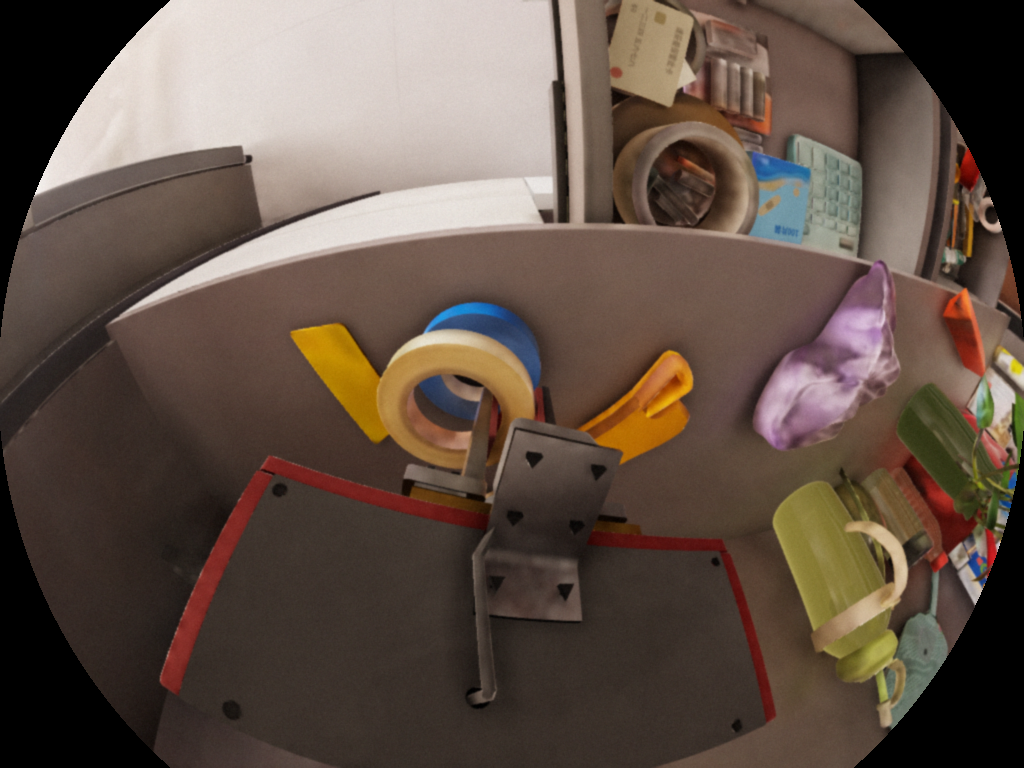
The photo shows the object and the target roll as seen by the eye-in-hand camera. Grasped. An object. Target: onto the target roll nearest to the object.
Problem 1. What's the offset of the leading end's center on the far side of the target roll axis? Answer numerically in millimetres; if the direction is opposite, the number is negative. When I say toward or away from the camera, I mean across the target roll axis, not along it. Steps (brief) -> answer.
Leading end at (457, 397), target roll at (476, 372)
Gap along the axis ≈ 30.3 mm
Pushed straight on, it lands at (465, 364)
Its miss has a component of 5.7 px toward the camera
Scale that way ≈ 1.52 px/mm
Offset = 5.7 / 1.52 = 3.8 mm
So: -3.8
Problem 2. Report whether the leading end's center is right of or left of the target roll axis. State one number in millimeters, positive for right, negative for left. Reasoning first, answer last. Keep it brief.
Leading end at (457, 397), target roll at (476, 372)
Gap along the axis ≈ 30.3 mm
Pushed straight on, it lands at (465, 364)
Its miss has a component of 12.5 px left
Scale that way ≈ 1.81 px/mm
Offset = 12.5 / 1.81 = 6.9 mm
So: -6.9
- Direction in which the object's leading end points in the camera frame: [0.02, -0.57, 0.82]
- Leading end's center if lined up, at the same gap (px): (470, 406)
